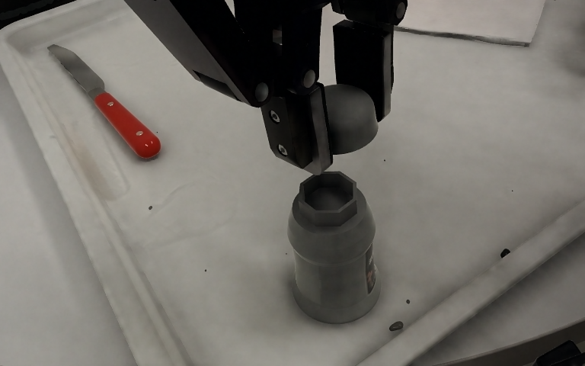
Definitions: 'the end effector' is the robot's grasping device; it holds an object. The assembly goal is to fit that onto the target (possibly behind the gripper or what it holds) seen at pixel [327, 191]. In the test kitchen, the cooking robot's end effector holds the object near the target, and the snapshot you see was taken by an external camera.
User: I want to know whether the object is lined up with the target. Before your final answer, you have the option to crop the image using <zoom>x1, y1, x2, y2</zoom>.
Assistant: <zoom>250, 50, 430, 230</zoom>
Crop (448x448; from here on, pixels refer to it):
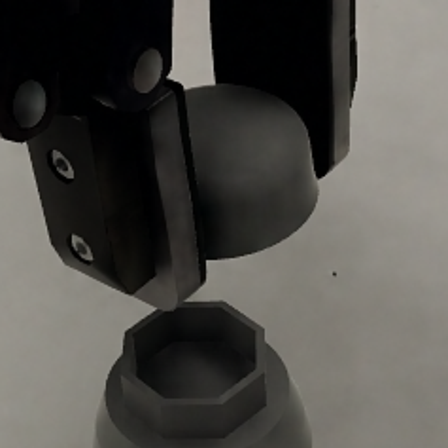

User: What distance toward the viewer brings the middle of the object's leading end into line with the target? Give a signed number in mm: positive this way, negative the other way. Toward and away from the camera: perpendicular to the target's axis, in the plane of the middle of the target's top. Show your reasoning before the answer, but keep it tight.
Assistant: Bottom at [217, 194], target at [193, 351]
Gap along the axis ≈ 24.4 mm
Pushed straight on, it lands at [224, 307]
Its miss has a component of 41.2 px away from the viewer
Scale that way ≈ 4.28 px/mm
Offset = 41.2 / 4.28 = 9.6 mm
=> 9.6

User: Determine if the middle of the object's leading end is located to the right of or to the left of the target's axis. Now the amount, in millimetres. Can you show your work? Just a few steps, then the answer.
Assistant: Bottom at [217, 194], target at [193, 351]
Gap along the axis ≈ 24.4 mm
Pushed straight on, it lands at [224, 307]
Its miss has a component of 34.1 px to the right
Scale that way ≈ 6.04 px/mm
Offset = 34.1 / 6.04 = 5.6 mm
=> right, 5.6 mm

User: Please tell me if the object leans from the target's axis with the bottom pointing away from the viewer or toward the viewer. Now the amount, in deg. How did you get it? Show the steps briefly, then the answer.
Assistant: Bottom at [217, 194]
10 mm back along its center line: [211, 140]
If it were straight, that would be at [213, 141]
The difference has a component of 1.1 px away from the viewer
At about 4.05 px/mm, that's 1.1 / 4.05 = 0.3 mm
Its upper end leans asin(0.3 / 10) = 2° that way, so its bottom points toward the viewer
=> toward, 2°
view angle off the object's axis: 53°
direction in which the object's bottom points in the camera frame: [0.14, 0.72, 0.68]
